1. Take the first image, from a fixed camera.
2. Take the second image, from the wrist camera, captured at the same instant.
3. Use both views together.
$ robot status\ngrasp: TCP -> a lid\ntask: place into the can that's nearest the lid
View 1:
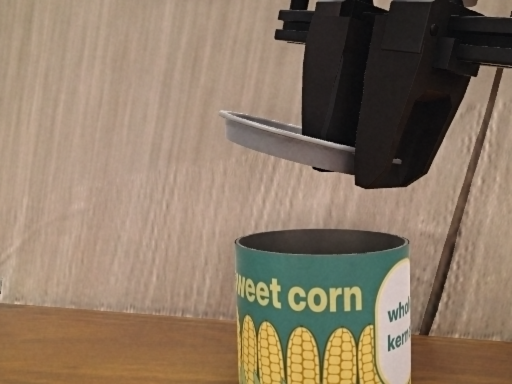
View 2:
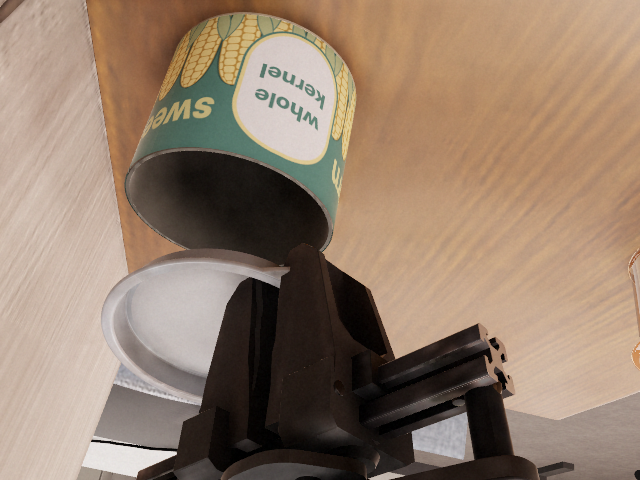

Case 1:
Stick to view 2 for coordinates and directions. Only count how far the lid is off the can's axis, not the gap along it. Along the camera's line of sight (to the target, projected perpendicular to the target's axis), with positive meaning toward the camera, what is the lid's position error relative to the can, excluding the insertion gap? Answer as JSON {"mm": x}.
{"mm": -3.5}

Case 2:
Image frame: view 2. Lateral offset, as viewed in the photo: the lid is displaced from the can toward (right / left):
Right

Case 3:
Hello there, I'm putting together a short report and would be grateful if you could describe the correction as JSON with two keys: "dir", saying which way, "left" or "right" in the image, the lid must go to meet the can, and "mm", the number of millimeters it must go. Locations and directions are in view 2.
{"dir": "left", "mm": 7.4}

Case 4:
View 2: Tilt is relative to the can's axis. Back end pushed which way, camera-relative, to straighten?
Away from the camera.

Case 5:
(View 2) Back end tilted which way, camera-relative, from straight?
Toward the camera.

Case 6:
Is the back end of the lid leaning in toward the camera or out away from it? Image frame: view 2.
toward
